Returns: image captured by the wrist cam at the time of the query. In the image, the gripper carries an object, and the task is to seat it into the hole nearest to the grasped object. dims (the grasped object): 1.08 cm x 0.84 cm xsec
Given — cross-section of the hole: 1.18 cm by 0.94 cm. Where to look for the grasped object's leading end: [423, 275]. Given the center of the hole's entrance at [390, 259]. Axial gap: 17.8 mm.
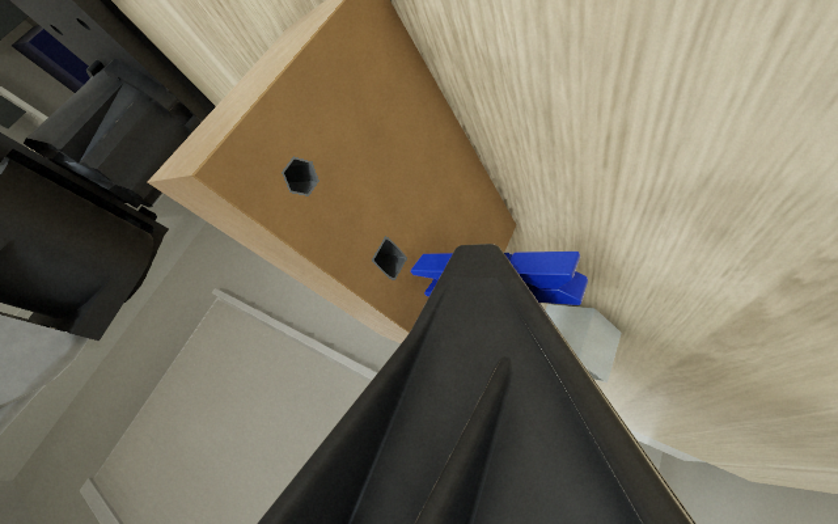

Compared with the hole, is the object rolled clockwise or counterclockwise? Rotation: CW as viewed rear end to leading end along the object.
Clockwise
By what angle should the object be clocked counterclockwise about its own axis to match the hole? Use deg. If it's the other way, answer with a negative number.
+16.5
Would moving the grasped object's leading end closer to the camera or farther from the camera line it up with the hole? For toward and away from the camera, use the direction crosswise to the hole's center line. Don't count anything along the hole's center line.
Farther
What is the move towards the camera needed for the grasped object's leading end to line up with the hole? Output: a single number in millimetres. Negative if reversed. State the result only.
-1
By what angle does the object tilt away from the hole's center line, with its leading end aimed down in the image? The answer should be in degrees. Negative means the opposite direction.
+8.0
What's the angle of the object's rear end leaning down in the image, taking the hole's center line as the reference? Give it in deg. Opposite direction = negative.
-8.0
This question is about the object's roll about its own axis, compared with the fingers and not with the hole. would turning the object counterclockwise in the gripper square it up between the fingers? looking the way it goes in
yes
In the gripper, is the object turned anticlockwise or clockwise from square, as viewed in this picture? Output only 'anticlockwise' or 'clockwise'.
clockwise
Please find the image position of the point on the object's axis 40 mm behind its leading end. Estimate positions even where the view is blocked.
[558, 277]
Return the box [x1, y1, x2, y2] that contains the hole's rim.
[372, 237, 406, 279]
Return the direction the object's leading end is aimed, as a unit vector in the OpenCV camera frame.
[-0.75, 0.01, 0.67]
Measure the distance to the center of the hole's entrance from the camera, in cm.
11.8 cm
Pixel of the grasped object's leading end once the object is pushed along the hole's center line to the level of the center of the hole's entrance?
[385, 267]
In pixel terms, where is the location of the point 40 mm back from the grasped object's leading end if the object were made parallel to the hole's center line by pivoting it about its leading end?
[555, 302]
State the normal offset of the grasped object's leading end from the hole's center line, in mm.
3 mm
